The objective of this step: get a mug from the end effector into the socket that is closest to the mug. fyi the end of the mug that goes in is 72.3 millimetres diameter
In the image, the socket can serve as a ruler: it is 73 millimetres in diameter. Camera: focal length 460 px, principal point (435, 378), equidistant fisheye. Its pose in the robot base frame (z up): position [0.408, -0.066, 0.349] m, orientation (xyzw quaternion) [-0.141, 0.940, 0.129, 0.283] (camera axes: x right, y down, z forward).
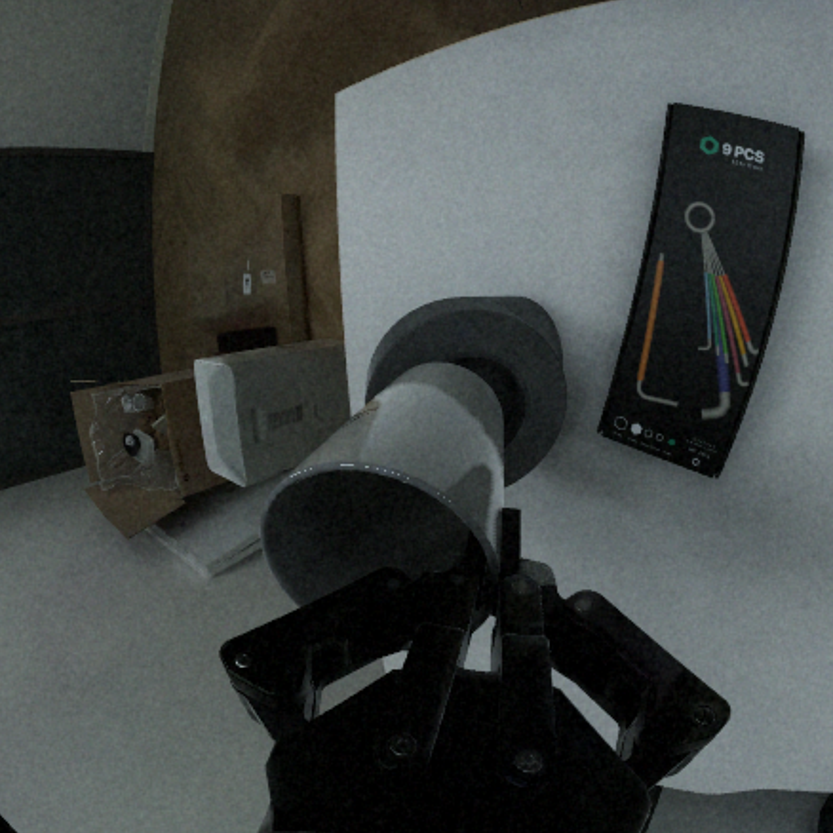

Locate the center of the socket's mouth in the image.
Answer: (469, 412)
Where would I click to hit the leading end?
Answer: (441, 421)
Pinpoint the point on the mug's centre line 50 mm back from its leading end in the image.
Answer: (422, 463)
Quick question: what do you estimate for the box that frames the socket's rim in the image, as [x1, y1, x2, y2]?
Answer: [411, 357, 525, 462]
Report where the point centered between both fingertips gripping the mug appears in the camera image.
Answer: (495, 526)
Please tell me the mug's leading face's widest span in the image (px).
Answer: 123 px
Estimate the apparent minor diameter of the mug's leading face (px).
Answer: 110 px
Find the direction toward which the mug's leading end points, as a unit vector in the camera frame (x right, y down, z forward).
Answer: [0.19, -0.32, 0.93]
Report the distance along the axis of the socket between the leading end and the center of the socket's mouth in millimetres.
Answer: Hard to tell from this far: roughly 14 to 44 mm. A closer look would settle it.
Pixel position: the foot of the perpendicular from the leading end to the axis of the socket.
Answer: (477, 430)
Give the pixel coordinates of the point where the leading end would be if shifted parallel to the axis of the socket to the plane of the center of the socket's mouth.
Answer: (436, 403)
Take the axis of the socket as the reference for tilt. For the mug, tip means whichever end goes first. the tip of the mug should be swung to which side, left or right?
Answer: left
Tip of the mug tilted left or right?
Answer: Right
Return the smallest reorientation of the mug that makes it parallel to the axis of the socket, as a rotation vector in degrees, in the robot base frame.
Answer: [1, -18, 1]
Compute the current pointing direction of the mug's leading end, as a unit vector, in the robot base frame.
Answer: [0.41, -0.03, -0.91]
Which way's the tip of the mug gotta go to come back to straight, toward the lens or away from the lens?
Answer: Toward
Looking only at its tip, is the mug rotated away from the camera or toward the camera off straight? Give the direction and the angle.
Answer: Away from the camera, 8°
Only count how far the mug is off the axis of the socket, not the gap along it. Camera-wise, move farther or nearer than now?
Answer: Farther
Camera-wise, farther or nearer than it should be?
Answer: Nearer
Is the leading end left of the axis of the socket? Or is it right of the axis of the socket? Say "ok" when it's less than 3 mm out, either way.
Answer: left
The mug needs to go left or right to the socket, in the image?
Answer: Right
